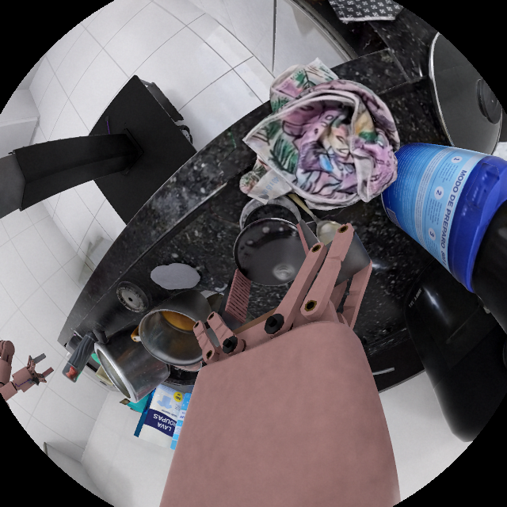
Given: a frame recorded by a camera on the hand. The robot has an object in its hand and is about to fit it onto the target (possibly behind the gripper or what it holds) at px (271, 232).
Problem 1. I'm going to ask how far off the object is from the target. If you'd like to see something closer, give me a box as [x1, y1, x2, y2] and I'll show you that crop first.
[200, 170, 330, 300]
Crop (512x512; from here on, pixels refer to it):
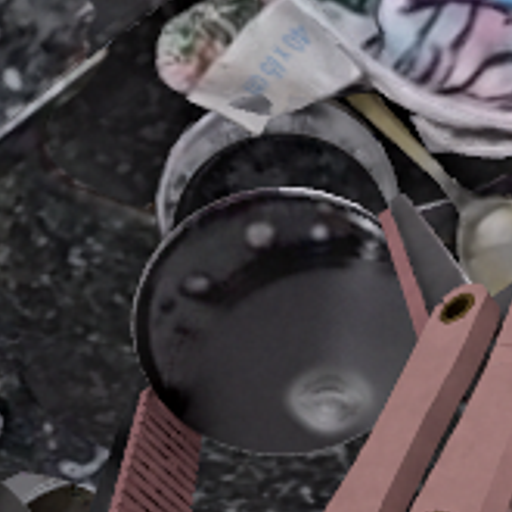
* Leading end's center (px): x=281, y=329
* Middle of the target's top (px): x=282, y=245
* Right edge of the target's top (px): x=393, y=245
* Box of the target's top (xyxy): [171, 138, 392, 340]
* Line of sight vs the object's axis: 29°
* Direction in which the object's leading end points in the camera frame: [0.06, -0.49, 0.87]
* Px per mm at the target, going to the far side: 3.0
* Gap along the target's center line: 63.0 mm
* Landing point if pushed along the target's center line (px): x=281, y=226
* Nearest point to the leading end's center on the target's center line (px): x=282, y=352
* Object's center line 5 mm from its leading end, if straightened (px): x=281, y=340

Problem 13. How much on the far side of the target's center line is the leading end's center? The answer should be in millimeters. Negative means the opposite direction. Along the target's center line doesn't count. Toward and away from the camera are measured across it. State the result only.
-6.3
